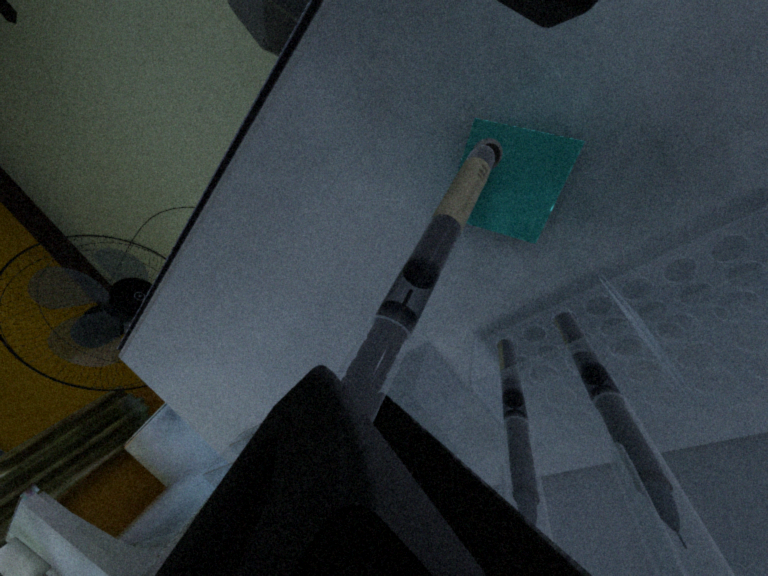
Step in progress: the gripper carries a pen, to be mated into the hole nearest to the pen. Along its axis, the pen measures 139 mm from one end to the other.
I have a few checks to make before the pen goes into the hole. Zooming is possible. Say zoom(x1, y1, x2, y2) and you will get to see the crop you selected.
zoom(400, 60, 560, 220)
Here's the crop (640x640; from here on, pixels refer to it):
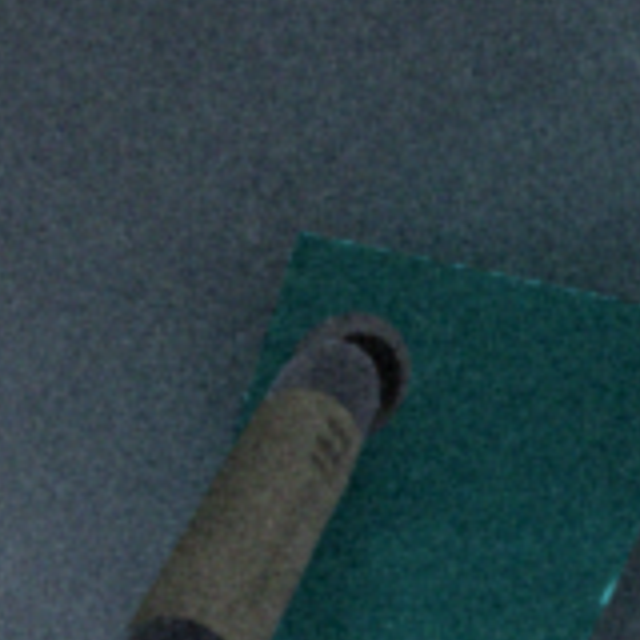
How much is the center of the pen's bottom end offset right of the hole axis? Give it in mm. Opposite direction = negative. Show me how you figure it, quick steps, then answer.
Leading end at (333, 382), hole at (345, 379)
Gap along the axis ≈ 12.0 mm
Pushed straight in, it lands at (339, 384)
Its miss has a component of 6.2 px left
Scale that way ≈ 10.23 px/mm
Offset = 6.2 / 10.23 = 0.6 mm
Answer: -0.6
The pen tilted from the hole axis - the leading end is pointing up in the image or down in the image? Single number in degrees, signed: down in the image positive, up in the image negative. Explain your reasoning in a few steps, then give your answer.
Leading end at (333, 382)
30 mm back along its center line: (234, 567)
If it were straight, that would be at (313, 376)
The difference has a component of 195.4 px down in the image
At about 14.11 px/mm, that's 195.4 / 14.11 = 13.8 mm
Its back end leans asin(13.8 / 30) = 27° that way, so its leading end points up in the image
Answer: -27
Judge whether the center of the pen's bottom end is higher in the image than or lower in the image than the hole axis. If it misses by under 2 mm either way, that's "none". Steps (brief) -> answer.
Leading end at (333, 382), hole at (345, 379)
Gap along the axis ≈ 12.0 mm
Pushed straight in, it lands at (339, 384)
Its miss has a component of 4.6 px down in the image
Scale that way ≈ 10.8 px/mm
Offset = 4.6 / 10.8 = 0.4 mm
Answer: none
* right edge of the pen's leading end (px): (383, 386)
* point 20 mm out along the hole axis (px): (337, 376)
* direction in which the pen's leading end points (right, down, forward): [0.44, -0.73, 0.52]
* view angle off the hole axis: 2°
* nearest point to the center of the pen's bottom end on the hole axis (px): (341, 377)
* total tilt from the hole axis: 29°
